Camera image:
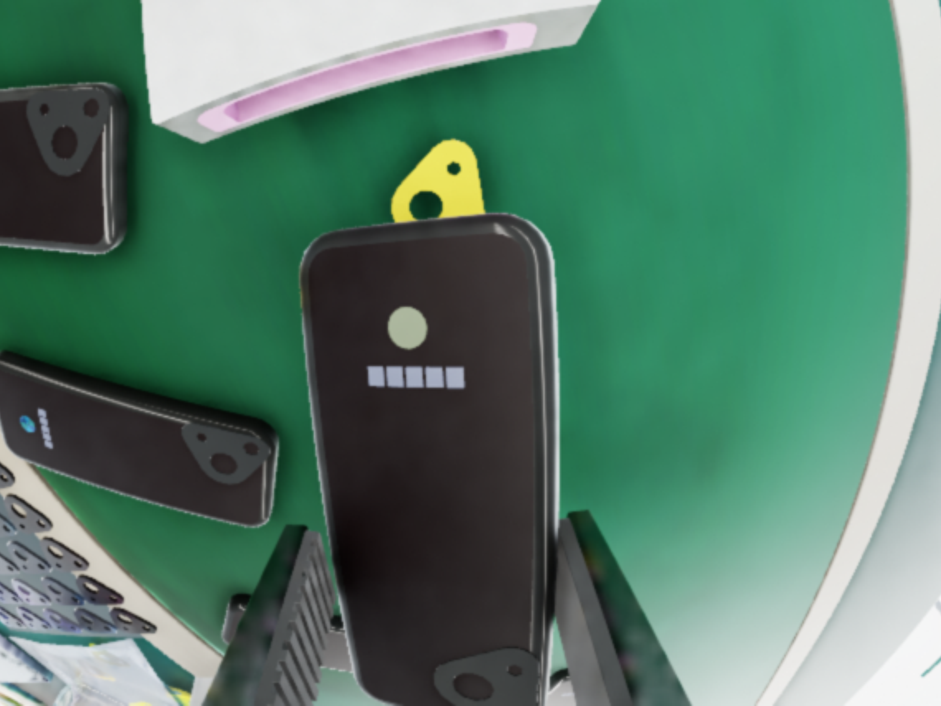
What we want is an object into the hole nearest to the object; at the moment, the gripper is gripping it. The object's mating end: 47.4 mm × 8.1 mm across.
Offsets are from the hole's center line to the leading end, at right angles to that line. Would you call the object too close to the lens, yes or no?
No
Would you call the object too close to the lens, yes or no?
No
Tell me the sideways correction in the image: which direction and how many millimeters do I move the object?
Left, 2.2 mm
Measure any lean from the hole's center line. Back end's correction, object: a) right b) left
a
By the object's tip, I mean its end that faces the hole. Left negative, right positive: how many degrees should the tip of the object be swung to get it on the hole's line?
-10°
